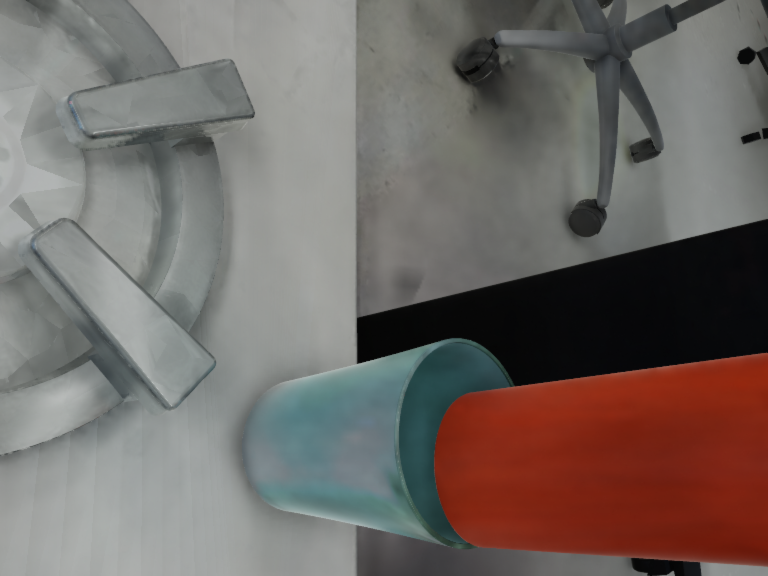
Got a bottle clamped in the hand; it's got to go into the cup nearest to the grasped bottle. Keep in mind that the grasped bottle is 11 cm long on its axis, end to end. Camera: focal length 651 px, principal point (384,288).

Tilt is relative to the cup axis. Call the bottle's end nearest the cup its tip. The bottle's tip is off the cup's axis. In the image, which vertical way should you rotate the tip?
Up
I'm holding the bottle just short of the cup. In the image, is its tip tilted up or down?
Down
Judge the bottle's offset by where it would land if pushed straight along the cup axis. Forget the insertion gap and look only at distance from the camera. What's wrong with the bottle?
Too far from the camera.
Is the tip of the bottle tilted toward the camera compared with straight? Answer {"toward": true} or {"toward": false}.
{"toward": true}
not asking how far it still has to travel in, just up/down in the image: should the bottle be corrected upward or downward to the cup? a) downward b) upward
b
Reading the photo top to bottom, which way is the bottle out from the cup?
Toward the bottom
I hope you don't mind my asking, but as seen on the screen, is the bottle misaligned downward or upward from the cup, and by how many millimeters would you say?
Downward, 6.3 mm
